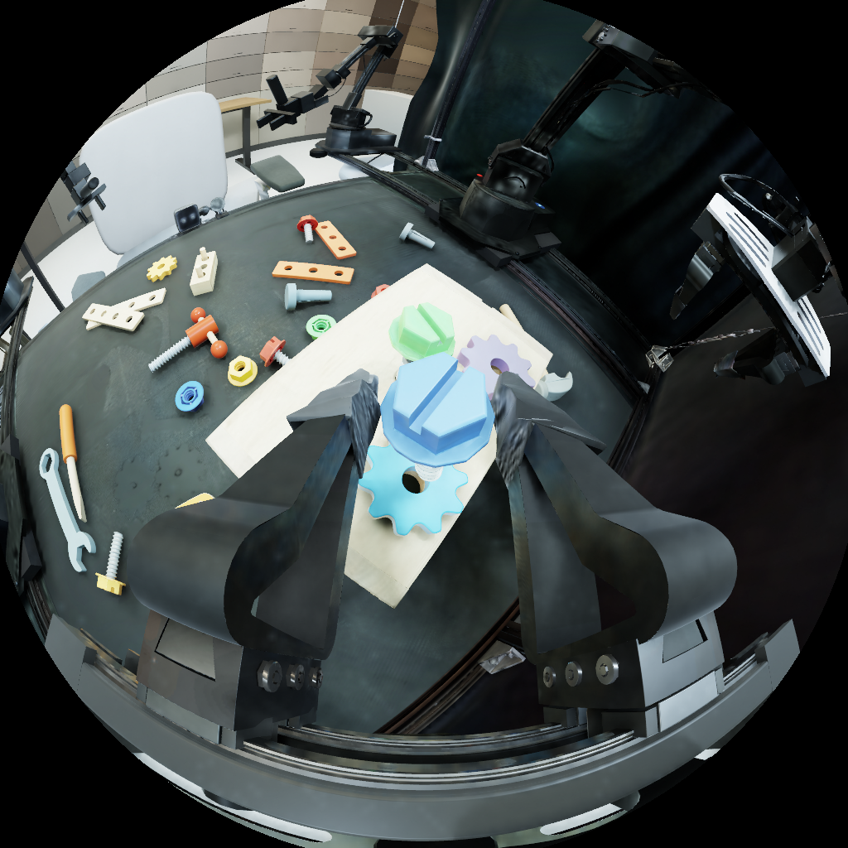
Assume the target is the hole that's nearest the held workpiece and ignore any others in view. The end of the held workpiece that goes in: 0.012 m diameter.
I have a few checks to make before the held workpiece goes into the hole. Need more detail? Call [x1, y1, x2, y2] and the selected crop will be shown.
[370, 400, 490, 520]
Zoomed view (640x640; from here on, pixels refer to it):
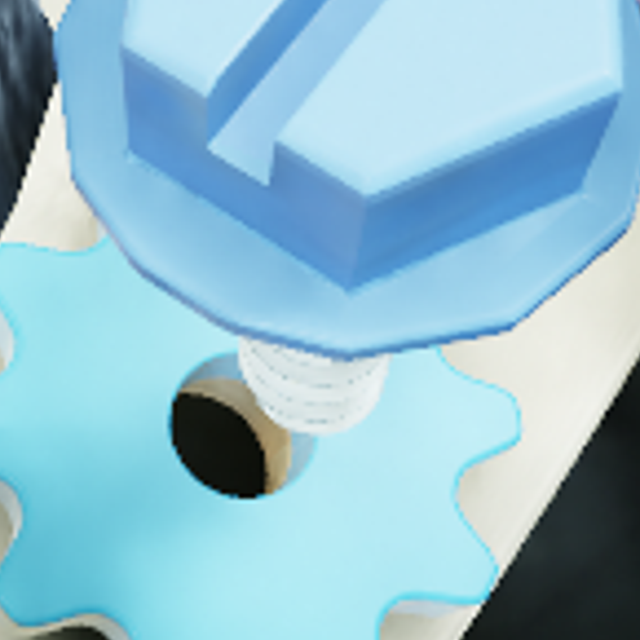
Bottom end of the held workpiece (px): (316, 374)
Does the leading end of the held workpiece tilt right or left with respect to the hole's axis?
Right
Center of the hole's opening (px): (243, 425)
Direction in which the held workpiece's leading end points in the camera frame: [-0.05, 0.49, 0.87]
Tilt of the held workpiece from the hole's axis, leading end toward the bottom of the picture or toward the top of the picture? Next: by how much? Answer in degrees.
5° down
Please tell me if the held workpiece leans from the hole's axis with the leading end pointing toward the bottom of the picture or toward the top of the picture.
Down
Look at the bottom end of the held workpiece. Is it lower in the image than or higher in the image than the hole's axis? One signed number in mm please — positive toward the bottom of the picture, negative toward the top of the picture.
-1.0
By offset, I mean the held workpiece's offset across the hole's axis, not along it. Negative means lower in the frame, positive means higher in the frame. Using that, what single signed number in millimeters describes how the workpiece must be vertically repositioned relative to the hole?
-1.0 mm
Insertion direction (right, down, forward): [-0.25, 0.40, 0.88]
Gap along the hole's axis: 14.3 mm
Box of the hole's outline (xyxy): [170, 353, 315, 498]
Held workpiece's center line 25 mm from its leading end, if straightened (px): (417, 277)
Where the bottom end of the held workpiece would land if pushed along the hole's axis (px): (273, 415)
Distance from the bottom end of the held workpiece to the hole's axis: 2.9 mm
